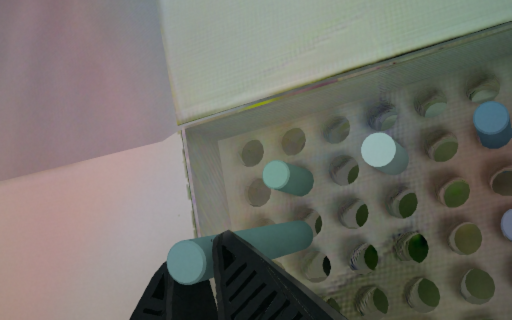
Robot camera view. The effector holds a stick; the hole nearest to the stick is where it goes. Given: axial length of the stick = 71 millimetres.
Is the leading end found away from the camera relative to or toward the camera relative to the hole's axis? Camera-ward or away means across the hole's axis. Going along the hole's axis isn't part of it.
Away
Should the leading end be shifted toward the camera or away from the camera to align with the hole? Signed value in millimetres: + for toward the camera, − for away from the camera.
2.0
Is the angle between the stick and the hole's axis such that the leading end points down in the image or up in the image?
Up
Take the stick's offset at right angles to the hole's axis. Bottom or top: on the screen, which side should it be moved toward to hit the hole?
top
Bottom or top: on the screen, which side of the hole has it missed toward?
bottom
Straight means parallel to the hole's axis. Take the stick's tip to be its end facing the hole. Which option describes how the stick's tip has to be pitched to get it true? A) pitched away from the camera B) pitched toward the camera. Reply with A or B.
B
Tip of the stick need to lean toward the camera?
Yes
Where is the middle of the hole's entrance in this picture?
(307, 223)
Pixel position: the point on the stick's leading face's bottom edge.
(297, 250)
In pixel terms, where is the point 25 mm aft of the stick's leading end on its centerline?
(270, 242)
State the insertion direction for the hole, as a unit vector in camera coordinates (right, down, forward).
[0.41, 0.14, 0.90]
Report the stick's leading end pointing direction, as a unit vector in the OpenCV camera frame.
[0.35, 0.05, 0.94]
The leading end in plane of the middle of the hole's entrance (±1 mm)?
Yes
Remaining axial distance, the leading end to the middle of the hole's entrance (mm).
0.7 mm
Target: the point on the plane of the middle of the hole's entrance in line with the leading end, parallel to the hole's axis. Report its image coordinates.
(299, 235)
